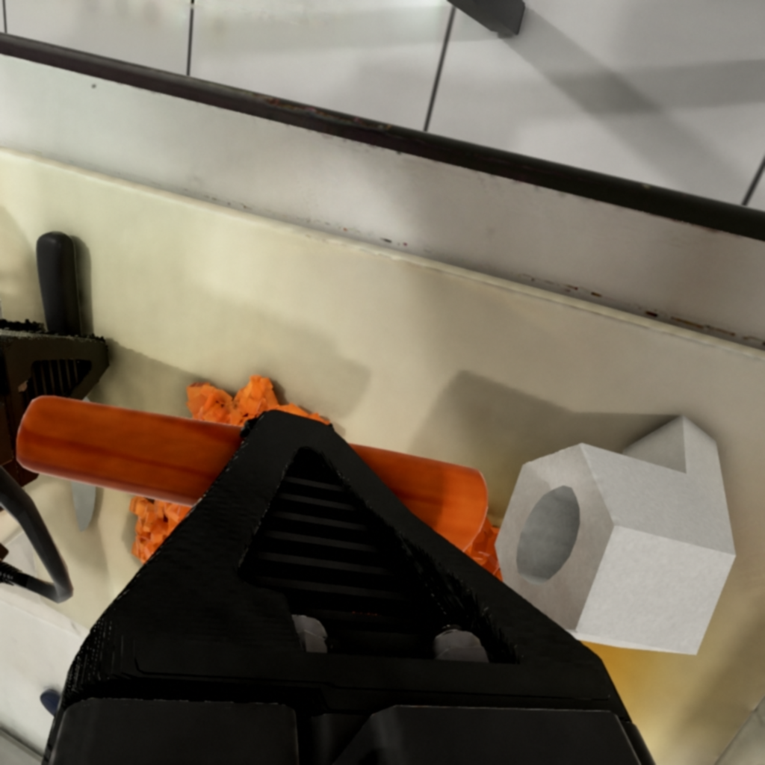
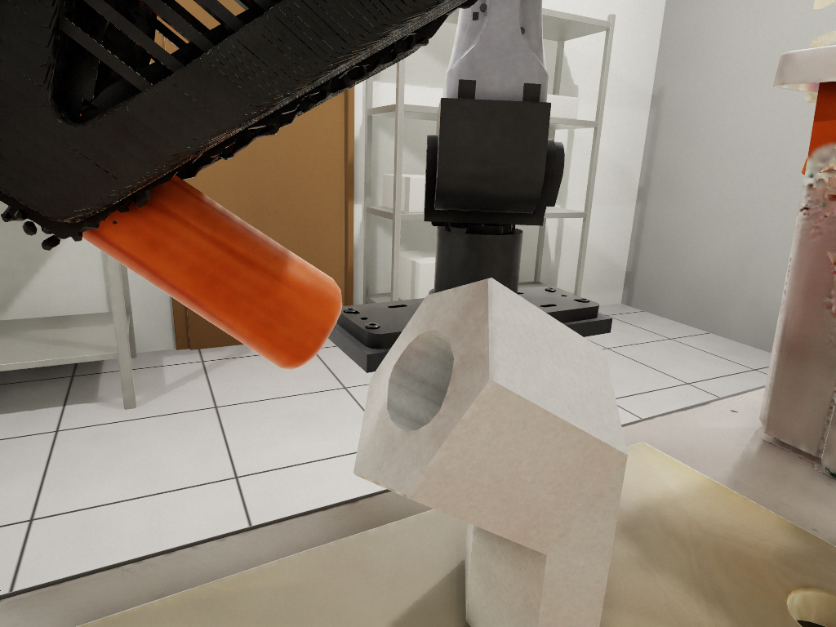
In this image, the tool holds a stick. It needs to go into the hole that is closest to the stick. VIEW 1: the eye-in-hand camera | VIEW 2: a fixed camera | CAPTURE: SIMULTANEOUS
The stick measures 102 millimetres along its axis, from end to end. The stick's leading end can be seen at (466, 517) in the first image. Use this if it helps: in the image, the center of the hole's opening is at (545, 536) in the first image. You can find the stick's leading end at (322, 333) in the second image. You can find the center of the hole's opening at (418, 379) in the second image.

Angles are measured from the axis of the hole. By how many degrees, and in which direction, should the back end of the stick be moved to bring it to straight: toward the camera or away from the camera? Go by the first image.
6°, away from the camera

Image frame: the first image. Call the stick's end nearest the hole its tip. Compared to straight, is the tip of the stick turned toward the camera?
No

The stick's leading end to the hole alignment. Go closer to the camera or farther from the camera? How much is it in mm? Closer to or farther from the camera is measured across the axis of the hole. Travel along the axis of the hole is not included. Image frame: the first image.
0.7 mm closer

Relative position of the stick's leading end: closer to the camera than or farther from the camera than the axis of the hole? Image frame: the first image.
Farther
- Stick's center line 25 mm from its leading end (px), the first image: (379, 500)
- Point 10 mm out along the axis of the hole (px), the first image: (513, 528)
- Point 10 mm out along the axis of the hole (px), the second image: (379, 359)
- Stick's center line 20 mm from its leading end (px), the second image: (233, 274)
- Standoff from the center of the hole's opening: 23.3 mm
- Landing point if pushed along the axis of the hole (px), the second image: (417, 382)
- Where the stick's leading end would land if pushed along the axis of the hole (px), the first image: (544, 536)

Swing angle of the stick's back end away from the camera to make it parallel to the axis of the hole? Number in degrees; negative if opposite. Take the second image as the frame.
-1
